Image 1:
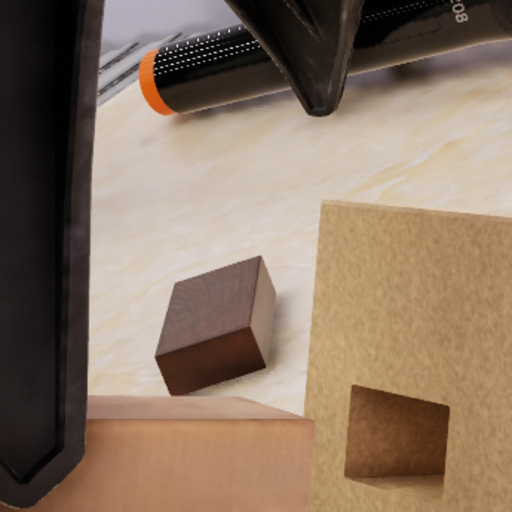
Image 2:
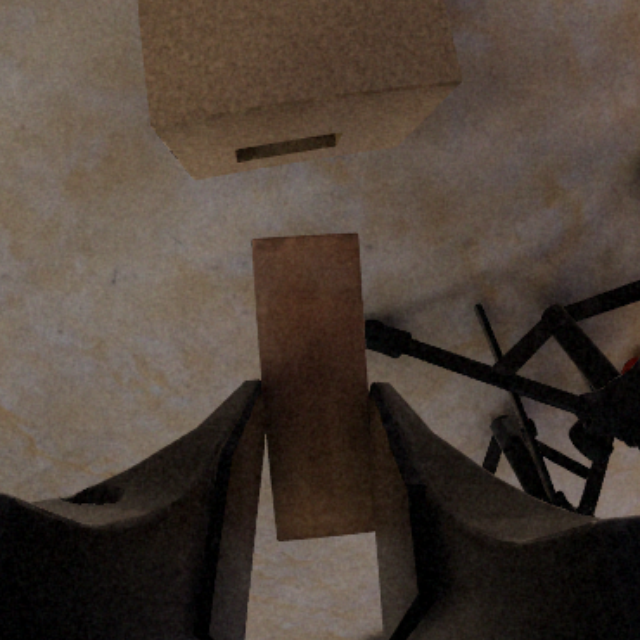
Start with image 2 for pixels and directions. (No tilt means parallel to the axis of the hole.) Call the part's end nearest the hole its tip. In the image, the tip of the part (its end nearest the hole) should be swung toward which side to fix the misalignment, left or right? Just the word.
left
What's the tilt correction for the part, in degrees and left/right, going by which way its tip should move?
7° left
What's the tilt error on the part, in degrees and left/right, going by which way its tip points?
7° right
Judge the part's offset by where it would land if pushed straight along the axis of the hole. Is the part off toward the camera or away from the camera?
away from the camera
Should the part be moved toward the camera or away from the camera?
toward the camera
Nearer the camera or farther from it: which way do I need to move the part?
Nearer the camera.
